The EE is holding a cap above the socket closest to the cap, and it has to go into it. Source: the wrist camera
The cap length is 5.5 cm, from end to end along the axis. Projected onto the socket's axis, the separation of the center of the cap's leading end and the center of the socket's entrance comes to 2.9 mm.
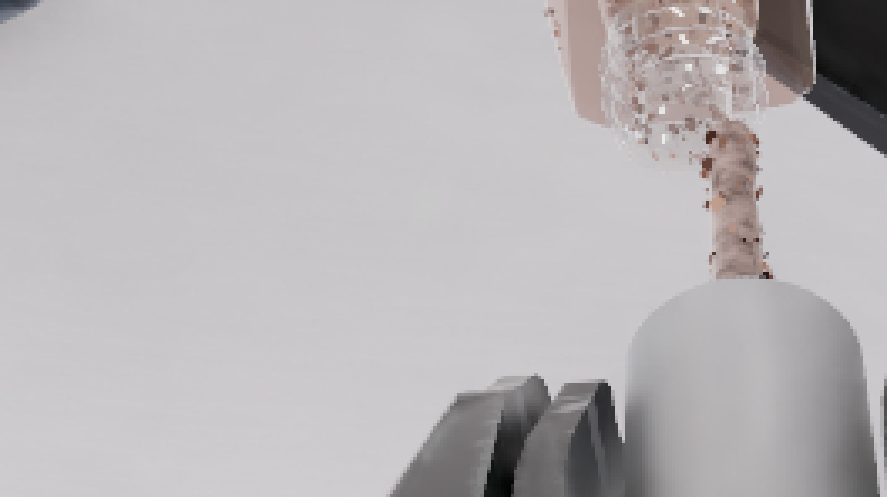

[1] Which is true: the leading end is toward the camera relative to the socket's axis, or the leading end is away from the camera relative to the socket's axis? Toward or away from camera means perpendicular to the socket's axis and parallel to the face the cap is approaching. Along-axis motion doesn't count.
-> toward
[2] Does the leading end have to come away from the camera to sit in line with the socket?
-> yes
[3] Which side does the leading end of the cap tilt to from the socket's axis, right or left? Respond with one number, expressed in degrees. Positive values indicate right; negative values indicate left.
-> 1
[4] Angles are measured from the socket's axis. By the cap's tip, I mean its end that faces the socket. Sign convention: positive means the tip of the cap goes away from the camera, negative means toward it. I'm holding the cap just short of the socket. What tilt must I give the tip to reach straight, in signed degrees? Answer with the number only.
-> -15
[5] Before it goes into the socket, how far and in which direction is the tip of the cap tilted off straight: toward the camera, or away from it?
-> 15° away from the camera
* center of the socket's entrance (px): (687, 131)
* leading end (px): (729, 137)
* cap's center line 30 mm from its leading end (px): (746, 429)
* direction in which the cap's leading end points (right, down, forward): [-0.03, -0.52, 0.85]
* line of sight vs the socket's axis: 50°
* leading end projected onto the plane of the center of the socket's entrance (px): (726, 106)
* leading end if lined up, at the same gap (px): (688, 163)
